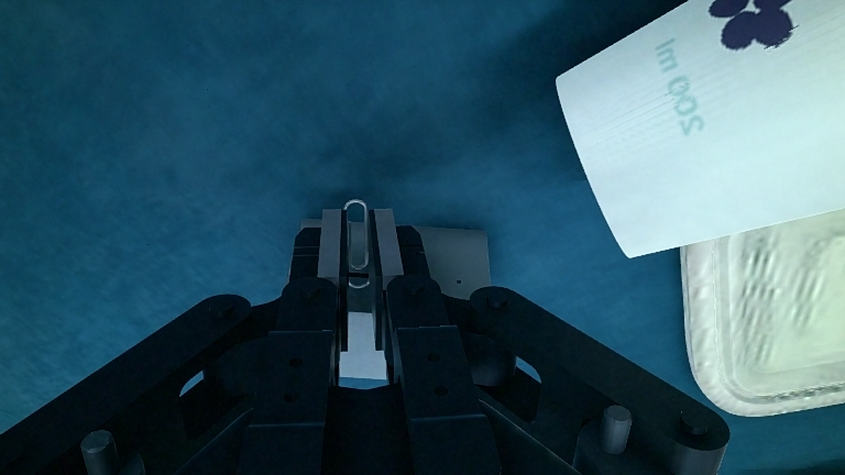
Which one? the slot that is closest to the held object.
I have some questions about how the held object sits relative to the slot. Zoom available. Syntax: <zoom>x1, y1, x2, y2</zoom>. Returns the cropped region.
<zoom>240, 200, 390, 350</zoom>
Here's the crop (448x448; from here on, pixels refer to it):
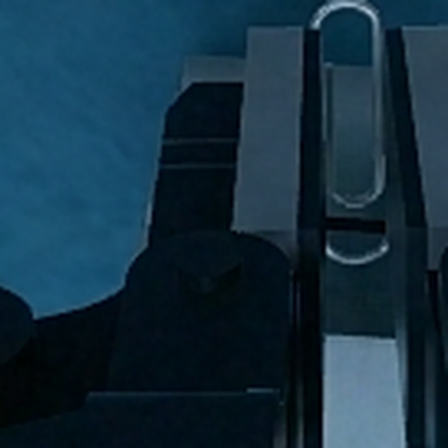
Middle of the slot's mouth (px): [356, 225]
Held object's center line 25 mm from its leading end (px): [352, 33]
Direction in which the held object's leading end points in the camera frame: [-0.03, 0.89, 0.46]
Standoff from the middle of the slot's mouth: 2.1 mm
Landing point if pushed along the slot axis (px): [355, 279]
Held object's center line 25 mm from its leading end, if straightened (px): [359, 62]
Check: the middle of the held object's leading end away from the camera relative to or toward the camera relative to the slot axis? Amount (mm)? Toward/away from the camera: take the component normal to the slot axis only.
Toward, 8.0 mm
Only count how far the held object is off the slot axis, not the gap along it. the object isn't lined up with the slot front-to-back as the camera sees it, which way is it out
forward, toward the camera
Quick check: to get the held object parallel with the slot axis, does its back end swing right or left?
Right
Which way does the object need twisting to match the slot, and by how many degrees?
Clockwise, 8°
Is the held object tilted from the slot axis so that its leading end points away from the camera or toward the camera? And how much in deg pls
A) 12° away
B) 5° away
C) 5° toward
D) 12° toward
D
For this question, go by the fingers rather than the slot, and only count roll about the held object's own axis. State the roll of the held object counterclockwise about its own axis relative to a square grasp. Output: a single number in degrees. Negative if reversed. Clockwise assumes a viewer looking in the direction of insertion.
2
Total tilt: 12°
